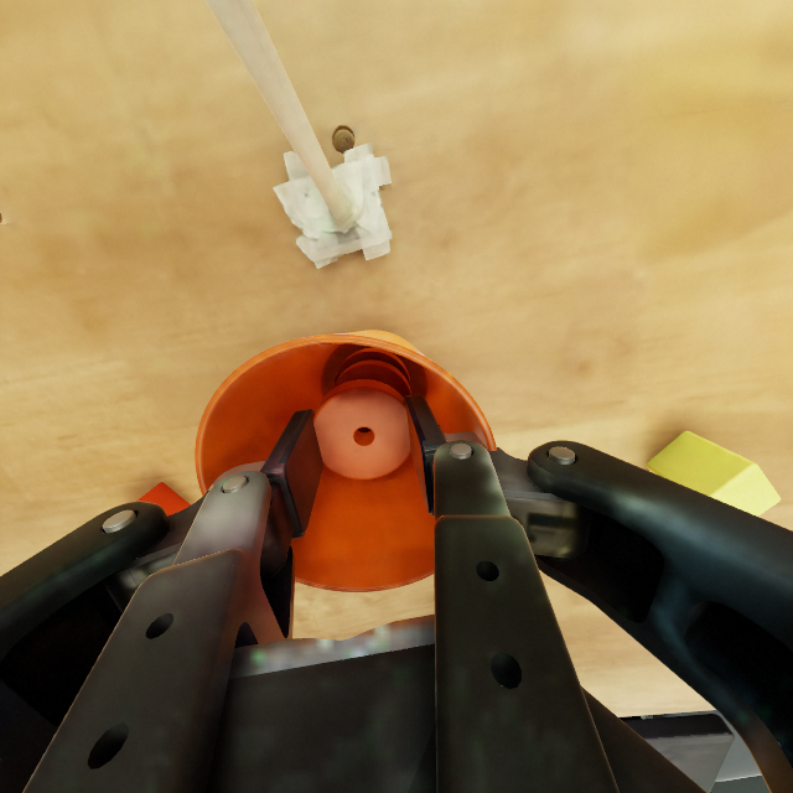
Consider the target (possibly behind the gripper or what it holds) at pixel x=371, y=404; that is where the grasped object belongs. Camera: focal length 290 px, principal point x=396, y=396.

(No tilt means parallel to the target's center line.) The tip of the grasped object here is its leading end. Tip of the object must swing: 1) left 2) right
2
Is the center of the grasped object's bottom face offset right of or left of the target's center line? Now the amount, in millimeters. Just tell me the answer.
1 mm left
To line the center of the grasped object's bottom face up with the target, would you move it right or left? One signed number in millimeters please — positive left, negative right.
-1
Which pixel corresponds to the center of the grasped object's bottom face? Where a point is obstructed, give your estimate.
x=364, y=424
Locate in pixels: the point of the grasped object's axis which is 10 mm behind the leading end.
x=363, y=437
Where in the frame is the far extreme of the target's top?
x=362, y=440
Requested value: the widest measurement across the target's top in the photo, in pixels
83
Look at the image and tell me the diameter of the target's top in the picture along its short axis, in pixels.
76
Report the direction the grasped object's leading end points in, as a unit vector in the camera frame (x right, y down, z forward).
[-0.09, -0.36, 0.93]
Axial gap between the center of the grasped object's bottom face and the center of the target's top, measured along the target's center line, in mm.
20 mm
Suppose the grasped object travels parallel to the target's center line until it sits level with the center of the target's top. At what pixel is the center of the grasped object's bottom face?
x=369, y=404
